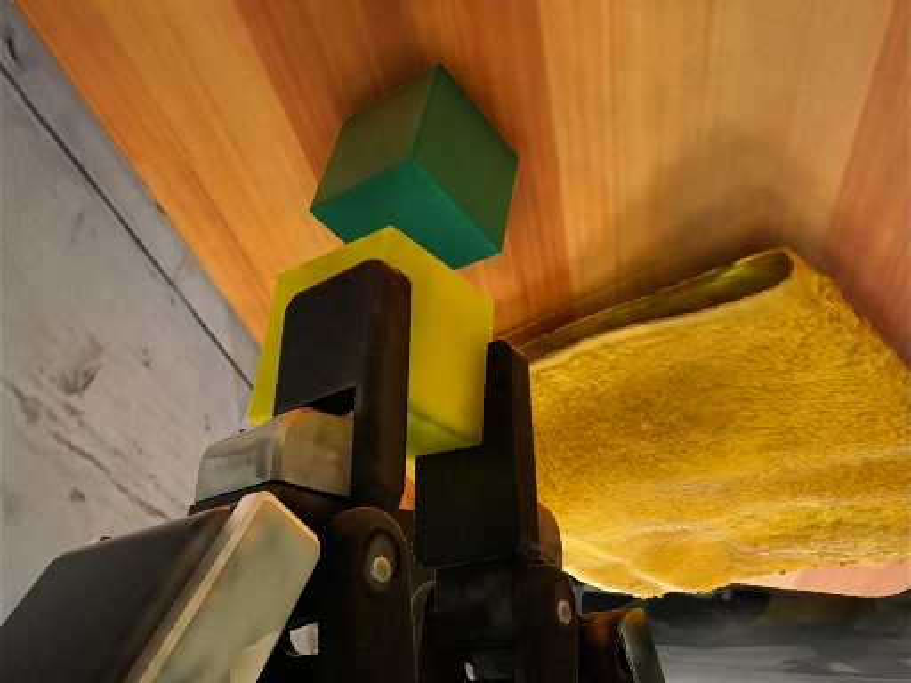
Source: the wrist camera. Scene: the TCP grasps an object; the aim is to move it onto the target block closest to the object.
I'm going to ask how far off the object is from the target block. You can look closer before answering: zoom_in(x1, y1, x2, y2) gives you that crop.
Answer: zoom_in(250, 50, 580, 380)
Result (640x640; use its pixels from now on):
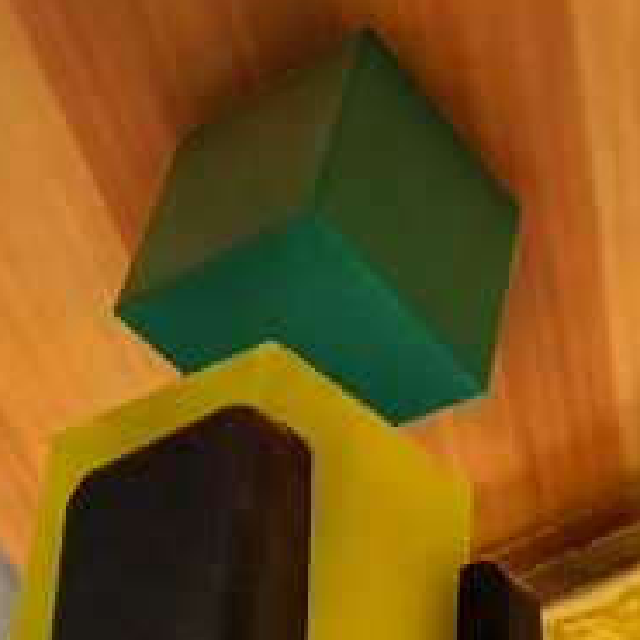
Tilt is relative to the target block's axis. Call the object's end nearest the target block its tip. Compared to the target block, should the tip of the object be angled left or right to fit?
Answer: Right.
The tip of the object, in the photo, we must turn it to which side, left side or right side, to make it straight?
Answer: right
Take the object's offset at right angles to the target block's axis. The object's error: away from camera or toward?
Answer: Toward the camera.
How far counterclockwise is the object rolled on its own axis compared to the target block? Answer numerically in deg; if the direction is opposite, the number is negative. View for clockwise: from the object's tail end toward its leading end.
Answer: -1
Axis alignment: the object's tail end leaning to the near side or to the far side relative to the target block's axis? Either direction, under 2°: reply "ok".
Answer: Far side
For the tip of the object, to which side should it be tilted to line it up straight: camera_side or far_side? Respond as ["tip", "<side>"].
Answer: ["tip", "far_side"]
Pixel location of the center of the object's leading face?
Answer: [264, 458]
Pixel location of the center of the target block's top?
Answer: [299, 354]
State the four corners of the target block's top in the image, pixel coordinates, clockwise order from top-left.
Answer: [106, 313], [312, 209], [492, 396], [288, 470]
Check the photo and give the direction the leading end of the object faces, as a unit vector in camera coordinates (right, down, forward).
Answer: [0.07, -0.89, 0.45]
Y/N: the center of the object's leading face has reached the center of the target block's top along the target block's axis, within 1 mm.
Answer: No
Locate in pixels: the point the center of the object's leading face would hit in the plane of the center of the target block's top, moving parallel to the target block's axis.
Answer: [302, 326]
